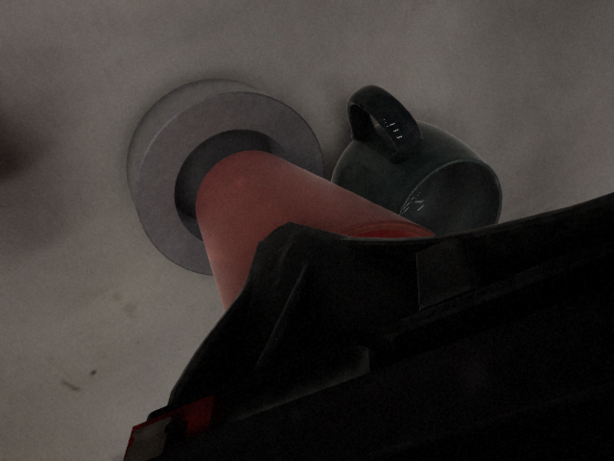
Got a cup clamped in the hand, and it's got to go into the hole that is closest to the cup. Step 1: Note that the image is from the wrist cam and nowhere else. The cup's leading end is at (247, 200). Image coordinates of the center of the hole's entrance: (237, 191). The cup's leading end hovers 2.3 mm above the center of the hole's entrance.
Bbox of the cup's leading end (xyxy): [194, 149, 295, 248]
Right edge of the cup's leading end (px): (296, 192)
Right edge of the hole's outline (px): (295, 181)
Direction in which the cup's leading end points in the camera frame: [-0.41, -0.41, 0.81]

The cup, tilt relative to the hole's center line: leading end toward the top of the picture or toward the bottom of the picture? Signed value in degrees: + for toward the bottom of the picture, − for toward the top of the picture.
0

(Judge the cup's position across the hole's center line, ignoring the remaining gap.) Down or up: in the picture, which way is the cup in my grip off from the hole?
down
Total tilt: 0°
